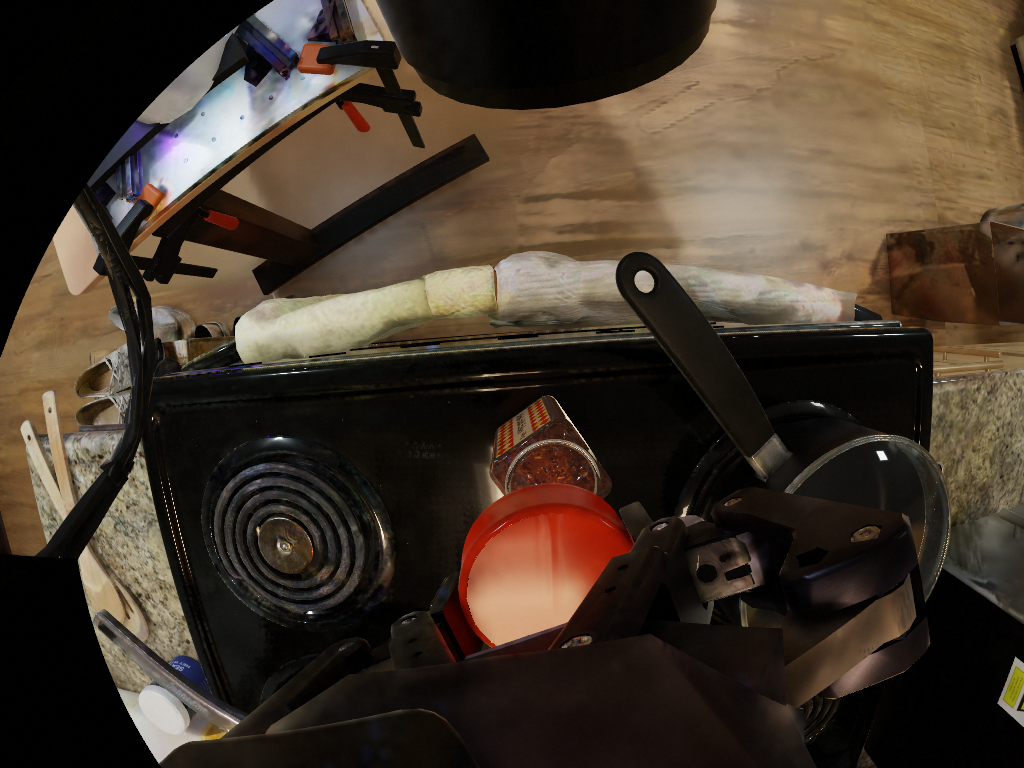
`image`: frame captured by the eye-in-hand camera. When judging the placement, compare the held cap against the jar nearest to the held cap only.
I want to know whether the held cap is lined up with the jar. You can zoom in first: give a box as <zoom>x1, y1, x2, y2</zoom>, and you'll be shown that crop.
<zoom>390, 290, 780, 680</zoom>
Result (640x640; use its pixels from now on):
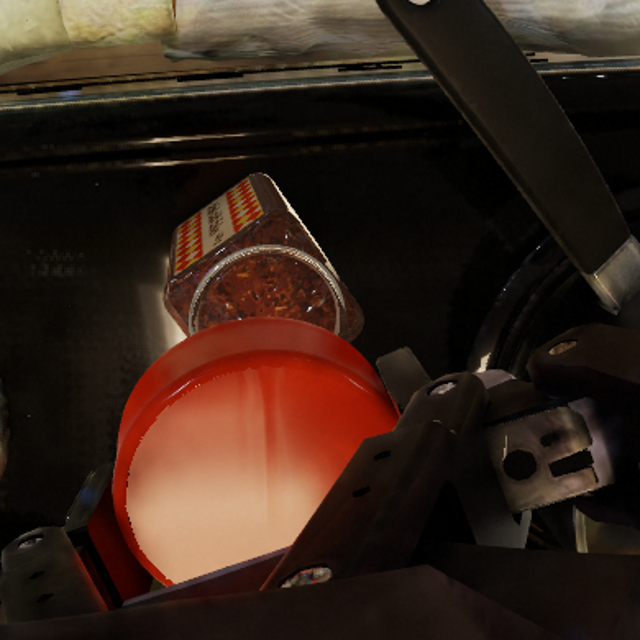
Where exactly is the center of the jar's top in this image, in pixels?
(272, 340)
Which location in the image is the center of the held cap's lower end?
(257, 446)
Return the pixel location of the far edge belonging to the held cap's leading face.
(282, 558)
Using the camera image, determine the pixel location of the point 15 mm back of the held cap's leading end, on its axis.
(263, 479)
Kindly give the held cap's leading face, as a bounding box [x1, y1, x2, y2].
[118, 315, 392, 561]
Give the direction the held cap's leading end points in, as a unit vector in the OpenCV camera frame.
[-0.01, -0.11, 0.99]
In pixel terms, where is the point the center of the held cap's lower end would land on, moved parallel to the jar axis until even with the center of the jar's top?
(235, 306)
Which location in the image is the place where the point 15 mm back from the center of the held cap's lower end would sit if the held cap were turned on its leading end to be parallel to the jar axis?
(262, 479)
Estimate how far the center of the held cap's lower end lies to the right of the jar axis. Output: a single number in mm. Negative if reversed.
-9.2
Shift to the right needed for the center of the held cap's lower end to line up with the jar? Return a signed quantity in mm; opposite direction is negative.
+9.2
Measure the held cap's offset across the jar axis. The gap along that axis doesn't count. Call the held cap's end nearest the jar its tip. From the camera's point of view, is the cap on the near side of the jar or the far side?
The near side.
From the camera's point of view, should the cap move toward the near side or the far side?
Toward the far side.
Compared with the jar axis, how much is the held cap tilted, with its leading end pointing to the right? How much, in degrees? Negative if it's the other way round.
0
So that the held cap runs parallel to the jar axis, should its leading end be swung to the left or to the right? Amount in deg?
0 degrees
